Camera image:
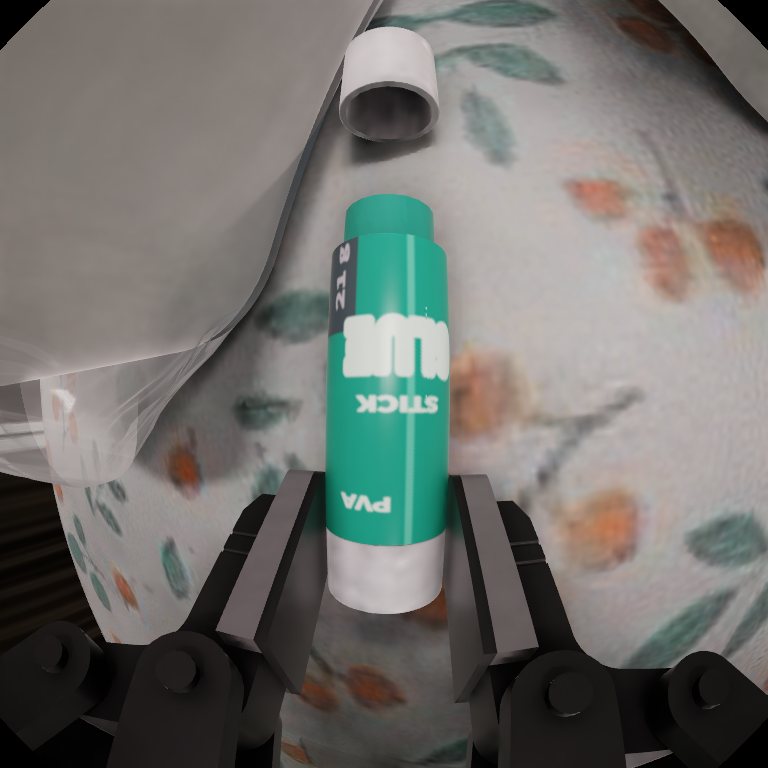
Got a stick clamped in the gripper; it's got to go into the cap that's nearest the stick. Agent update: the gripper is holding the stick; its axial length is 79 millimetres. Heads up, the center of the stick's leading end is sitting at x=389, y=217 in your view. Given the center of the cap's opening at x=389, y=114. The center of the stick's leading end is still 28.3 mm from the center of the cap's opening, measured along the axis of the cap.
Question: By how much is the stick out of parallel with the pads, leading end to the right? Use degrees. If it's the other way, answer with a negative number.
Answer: -0.3
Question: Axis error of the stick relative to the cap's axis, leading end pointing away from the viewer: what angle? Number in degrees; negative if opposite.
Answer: 5.7
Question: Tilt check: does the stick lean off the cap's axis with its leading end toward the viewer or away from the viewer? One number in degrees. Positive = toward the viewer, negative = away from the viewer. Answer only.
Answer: -5.7
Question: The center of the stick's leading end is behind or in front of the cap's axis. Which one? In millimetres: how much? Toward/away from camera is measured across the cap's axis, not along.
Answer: behind, 3.1 mm
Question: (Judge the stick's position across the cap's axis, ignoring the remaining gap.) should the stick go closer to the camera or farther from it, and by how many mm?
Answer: closer to the camera, 3.1 mm
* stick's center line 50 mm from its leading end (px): x=386, y=452
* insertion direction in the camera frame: [0.01, -1.00, -0.03]
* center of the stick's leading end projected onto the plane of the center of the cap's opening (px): x=389, y=122
